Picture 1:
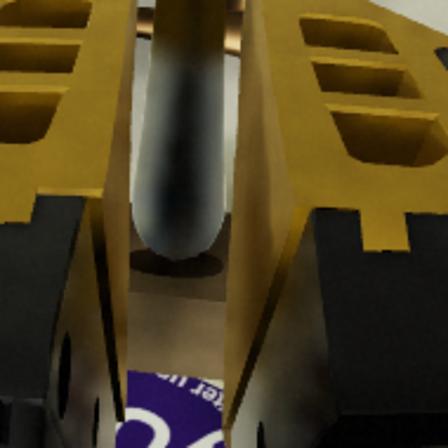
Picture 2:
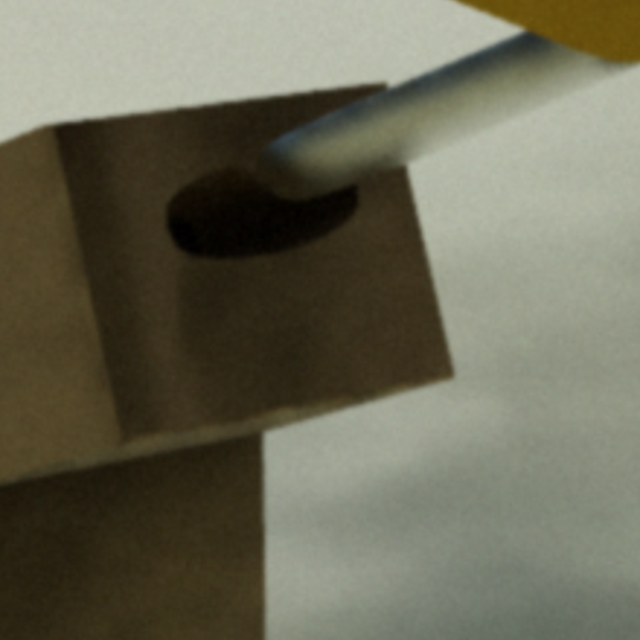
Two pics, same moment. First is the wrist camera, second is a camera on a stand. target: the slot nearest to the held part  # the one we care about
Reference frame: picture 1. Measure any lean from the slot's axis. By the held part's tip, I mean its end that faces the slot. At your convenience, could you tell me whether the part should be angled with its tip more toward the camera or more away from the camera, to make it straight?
Toward

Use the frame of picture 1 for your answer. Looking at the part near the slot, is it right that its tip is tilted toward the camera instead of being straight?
No

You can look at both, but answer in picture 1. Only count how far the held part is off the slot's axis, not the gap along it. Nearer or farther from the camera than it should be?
nearer

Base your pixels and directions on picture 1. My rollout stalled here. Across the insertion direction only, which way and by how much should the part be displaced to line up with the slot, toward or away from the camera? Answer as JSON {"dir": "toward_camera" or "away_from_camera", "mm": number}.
{"dir": "away_from_camera", "mm": 1.8}

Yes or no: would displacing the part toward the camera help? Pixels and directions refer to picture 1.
No
